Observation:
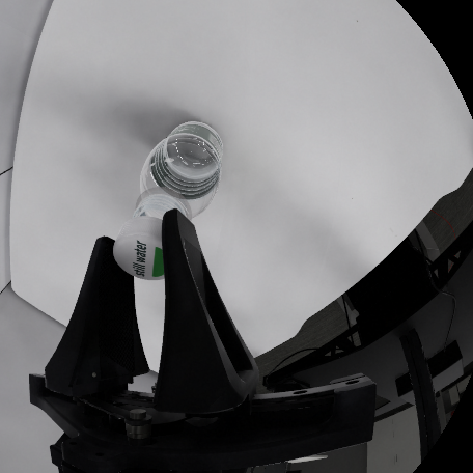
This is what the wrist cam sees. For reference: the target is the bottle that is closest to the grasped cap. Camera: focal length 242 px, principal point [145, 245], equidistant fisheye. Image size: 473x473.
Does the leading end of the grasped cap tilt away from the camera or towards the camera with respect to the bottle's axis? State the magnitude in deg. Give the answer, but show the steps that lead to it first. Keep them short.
If it were straight, the grasped cap would be seen about 40° from end-on
It's seen about 45° from end-on
Its back end leans 45 - 40 = 5° away from the camera, so its leading end points towards the camera
Answer: 5° towards

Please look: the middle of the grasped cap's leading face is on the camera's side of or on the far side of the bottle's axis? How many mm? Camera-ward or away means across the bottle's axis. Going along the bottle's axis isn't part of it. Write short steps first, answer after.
Leading end at [150, 241], bottle at [154, 230]
Gap along the axis ≈ 6.3 mm
Pushed straight on, it lands at [154, 234]
Its miss has a component of 3.7 px away from the camera
Scale that way ≈ 1.58 px/mm
Offset = 3.7 / 1.58 = 2.3 mm
Answer: 2.3 mm to the far side

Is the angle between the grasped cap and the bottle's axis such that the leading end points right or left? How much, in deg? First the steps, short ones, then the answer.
Leading end at [150, 241]
10 mm back along its center line: [145, 256]
If it were straight, that would be at [144, 254]
The difference has a component of 2.2 px right
At about 2.2 px/mm, that's 2.2 / 2.2 = 1.0 mm
Its back end leans asin(1.0 / 10) = 6° that way, so its leading end points left
Answer: 6° left

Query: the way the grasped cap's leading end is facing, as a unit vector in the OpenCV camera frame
[0.23, -0.69, 0.69]
